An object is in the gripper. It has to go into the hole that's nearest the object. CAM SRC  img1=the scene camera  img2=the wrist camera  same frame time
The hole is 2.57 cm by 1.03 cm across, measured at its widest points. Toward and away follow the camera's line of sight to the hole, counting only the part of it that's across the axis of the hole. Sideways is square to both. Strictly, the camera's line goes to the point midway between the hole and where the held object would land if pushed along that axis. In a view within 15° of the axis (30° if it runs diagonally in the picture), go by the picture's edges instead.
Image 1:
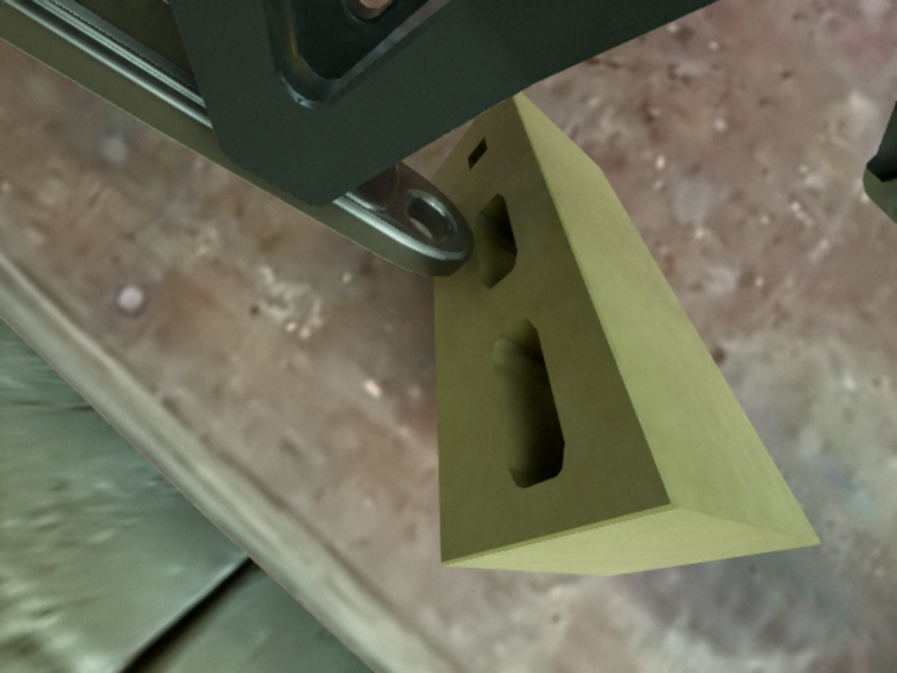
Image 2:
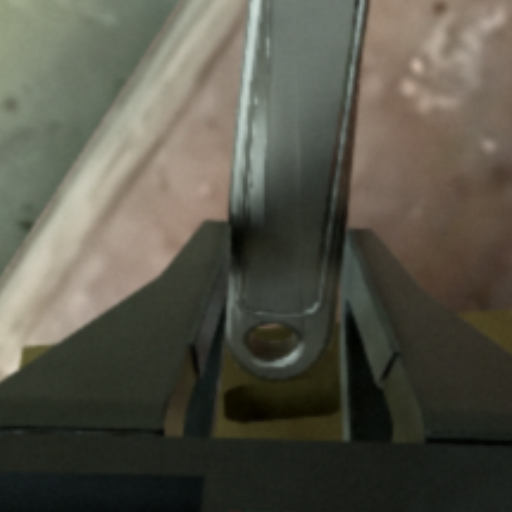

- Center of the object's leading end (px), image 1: [469, 254]
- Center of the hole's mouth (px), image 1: [493, 238]
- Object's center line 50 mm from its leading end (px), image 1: [217, 94]
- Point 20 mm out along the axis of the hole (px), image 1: [413, 186]
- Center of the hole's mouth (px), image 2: [284, 400]
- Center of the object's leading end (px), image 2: [274, 374]
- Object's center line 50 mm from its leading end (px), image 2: [292, 185]
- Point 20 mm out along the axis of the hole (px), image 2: [284, 332]
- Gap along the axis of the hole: 2.5 mm
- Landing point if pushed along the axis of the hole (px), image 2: [274, 381]
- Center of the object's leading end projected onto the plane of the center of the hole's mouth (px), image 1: [477, 260]

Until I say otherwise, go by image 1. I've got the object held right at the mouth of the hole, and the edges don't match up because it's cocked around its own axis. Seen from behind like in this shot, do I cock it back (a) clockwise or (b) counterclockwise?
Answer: b

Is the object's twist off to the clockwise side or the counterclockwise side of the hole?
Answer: clockwise

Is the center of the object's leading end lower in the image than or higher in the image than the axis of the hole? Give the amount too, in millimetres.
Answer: Lower, 5.5 mm

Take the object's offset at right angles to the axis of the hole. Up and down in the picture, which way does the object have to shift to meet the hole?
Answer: Up

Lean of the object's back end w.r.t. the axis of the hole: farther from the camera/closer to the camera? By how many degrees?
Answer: Farther, 4°

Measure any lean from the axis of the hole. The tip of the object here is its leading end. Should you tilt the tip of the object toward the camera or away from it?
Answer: away

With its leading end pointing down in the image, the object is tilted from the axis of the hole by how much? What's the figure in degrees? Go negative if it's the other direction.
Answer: 1

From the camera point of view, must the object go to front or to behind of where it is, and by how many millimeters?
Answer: To front, 0.8 mm

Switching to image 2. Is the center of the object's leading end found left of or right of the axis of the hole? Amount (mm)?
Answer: Left, 2.2 mm
